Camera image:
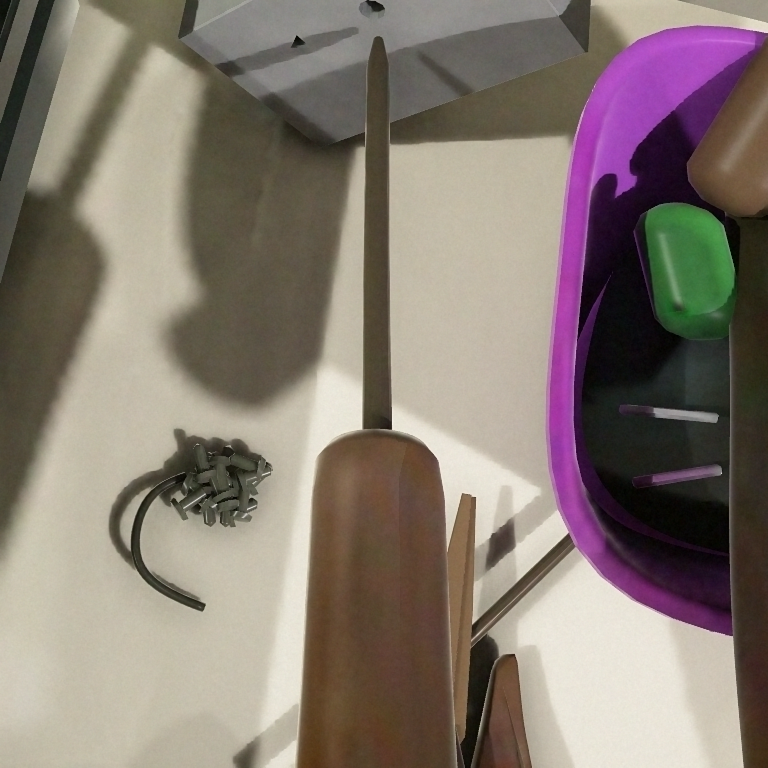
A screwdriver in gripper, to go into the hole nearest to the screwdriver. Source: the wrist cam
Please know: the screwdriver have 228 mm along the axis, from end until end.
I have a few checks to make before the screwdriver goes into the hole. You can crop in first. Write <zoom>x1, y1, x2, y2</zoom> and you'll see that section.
<zoom>260, 0, 460, 200</zoom>
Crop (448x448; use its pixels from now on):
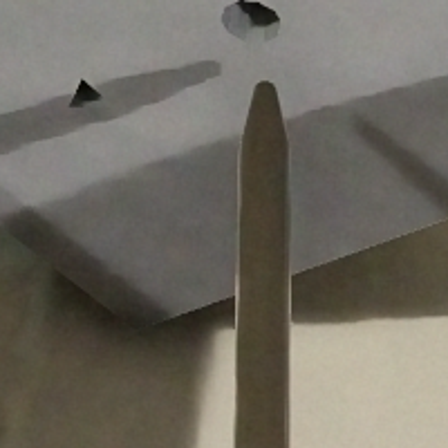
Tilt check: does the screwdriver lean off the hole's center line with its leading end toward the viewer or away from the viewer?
away
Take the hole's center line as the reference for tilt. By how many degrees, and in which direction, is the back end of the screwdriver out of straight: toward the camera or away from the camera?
11°, toward the camera
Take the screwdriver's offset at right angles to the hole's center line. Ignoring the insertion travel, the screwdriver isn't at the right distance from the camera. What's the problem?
It's too far from the camera.
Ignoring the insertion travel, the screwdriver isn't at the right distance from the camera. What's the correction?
Bring it closer to the camera.
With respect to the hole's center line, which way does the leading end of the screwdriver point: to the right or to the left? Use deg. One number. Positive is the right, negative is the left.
-5
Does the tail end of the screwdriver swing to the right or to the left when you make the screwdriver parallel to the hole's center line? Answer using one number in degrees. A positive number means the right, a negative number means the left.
-5
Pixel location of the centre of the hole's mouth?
(251, 22)
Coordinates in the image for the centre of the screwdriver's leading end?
(265, 89)
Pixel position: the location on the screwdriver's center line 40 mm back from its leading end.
(263, 375)
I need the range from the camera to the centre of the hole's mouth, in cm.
22.6 cm
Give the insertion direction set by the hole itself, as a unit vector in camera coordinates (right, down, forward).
[0.11, -0.95, 0.30]
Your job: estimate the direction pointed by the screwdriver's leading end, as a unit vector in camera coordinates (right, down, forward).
[0.00, -0.88, 0.48]
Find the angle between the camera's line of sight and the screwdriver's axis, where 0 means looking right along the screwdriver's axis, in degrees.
40°
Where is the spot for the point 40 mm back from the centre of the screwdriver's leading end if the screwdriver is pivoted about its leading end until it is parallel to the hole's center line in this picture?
(219, 419)
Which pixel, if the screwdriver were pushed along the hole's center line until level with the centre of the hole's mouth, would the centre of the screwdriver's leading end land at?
(271, 43)
